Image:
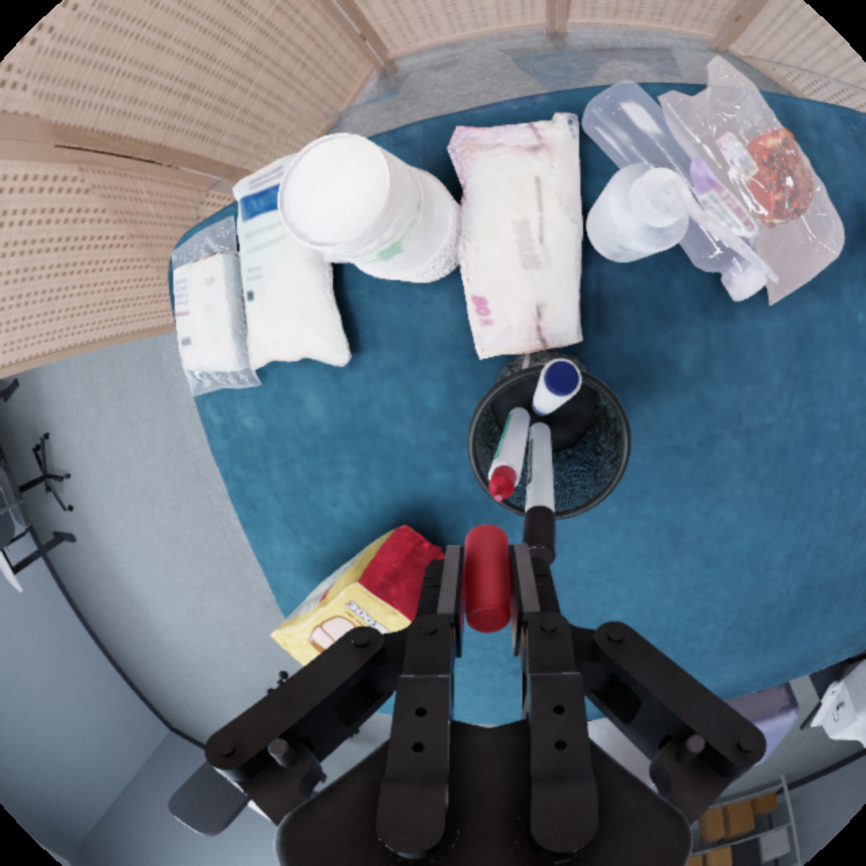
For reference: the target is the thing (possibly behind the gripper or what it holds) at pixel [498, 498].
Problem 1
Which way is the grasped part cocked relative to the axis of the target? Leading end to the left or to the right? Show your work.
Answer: Leading end at (486, 541)
30 mm back along its center line: (487, 591)
If it were straight, that would be at (475, 590)
The difference has a component of 12.7 px to the right
At about 2.89 px/mm, that's 12.7 / 2.89 = 4.4 mm
Its tail end leans asin(4.4 / 30) = 8° that way, so its leading end points to the left
So: left

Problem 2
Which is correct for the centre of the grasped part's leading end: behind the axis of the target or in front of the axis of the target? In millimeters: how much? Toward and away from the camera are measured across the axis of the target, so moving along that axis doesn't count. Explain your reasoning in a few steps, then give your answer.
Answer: Leading end at (486, 541), target at (498, 498)
Gap along the axis ≈ 27.7 mm
Pushed straight on, it lands at (493, 507)
Its miss has a component of 10.5 px away from the viewer
Scale that way ≈ 1.86 px/mm
Offset = 10.5 / 1.86 = 5.6 mm
So: behind, 5.6 mm

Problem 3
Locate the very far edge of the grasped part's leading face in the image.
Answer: (483, 558)

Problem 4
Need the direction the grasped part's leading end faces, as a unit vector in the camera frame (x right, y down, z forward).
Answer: [0.10, -0.35, 0.93]

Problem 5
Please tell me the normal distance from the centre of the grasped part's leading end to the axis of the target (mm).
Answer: 5.7 mm
